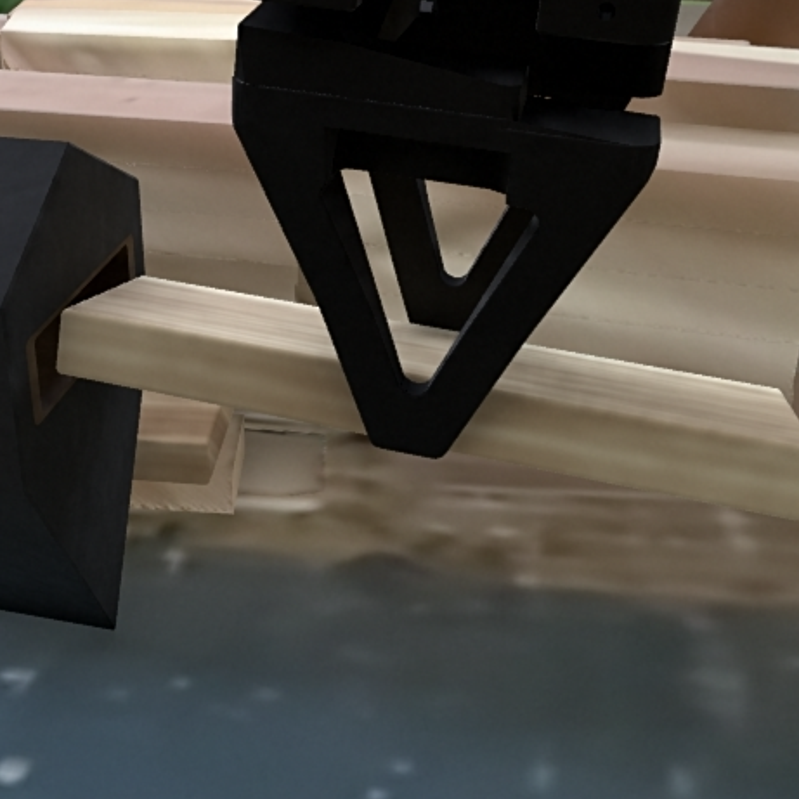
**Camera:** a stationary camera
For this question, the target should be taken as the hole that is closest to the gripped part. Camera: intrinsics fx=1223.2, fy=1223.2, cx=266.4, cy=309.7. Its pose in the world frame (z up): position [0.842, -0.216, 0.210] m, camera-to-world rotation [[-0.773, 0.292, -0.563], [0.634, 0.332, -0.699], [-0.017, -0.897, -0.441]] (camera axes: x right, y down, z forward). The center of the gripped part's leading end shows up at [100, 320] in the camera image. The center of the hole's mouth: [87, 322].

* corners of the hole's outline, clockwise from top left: [127, 242], [131, 308], [42, 414], [33, 339]
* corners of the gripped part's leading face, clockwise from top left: [59, 308], [140, 274], [134, 329], [53, 374]
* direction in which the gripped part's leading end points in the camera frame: [-0.96, -0.17, 0.22]
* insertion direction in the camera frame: [-0.96, -0.10, 0.25]
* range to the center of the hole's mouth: 27.6 cm
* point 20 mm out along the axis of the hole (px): [172, 332]
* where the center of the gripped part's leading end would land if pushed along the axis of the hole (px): [92, 319]
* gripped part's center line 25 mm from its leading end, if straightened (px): [205, 332]
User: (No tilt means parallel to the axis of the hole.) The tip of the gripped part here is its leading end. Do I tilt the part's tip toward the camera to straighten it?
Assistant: No.
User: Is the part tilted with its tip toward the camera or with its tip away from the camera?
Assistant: It's tilted 2° with its tip toward the camera.
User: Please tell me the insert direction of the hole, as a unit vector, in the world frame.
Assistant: [0.58, -0.82, 0.00]
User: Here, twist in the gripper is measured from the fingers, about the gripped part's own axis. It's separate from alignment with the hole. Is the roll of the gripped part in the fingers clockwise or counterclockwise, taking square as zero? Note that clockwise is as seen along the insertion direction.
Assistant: clockwise
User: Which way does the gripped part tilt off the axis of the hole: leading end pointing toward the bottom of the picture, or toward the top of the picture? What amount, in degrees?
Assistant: 4° up
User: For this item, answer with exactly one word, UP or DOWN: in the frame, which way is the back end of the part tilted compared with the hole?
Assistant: DOWN
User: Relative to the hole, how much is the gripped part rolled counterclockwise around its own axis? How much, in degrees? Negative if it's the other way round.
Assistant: -16
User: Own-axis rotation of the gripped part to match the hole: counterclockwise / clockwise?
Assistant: counterclockwise
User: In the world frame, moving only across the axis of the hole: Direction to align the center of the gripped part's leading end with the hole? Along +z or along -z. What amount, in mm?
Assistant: 0 mm
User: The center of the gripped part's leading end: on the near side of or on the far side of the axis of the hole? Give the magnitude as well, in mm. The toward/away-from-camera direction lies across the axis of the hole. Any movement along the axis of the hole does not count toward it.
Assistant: 3 mm to the far side
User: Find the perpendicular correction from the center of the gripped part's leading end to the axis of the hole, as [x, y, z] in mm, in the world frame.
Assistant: [2.2, 1.6, 0.4]
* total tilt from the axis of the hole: 4°
